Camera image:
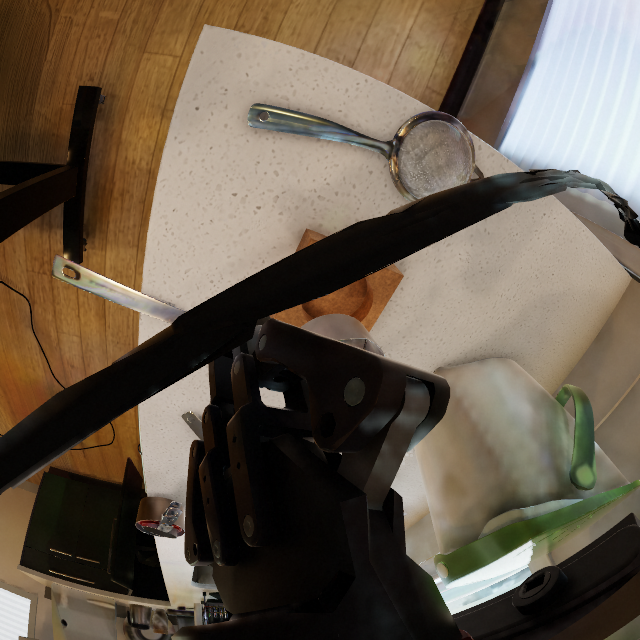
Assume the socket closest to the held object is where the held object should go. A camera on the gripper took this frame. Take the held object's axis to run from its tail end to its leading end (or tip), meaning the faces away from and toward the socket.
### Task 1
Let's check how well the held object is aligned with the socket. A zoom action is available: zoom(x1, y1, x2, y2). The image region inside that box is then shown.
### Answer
zoom(170, 180, 410, 420)
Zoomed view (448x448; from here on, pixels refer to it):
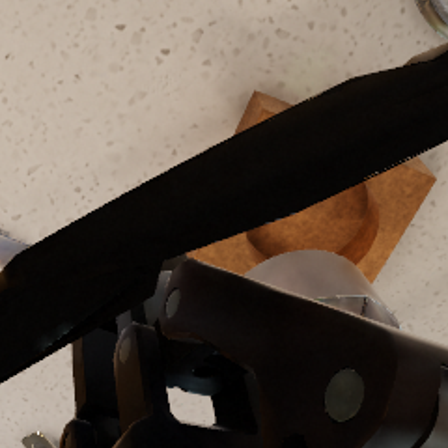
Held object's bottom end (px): [295, 311]
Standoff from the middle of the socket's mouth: 53.9 mm
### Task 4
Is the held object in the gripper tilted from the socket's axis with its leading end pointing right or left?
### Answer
Left
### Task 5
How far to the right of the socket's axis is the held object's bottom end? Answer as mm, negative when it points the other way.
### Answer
-16.7
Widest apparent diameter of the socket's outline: 137 px
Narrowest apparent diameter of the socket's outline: 113 px
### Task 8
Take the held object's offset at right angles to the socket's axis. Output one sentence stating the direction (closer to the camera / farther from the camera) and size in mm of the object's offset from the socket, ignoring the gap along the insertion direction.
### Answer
The object is 8.2 mm closer to the camera.
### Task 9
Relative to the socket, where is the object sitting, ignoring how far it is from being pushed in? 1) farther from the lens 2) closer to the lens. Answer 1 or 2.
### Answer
2
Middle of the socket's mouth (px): [313, 229]
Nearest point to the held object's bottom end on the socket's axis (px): [348, 310]
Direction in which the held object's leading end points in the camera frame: [-0.23, -0.58, 0.78]
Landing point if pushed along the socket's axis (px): [269, 227]
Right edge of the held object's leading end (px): [366, 282]
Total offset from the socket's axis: 18.6 mm
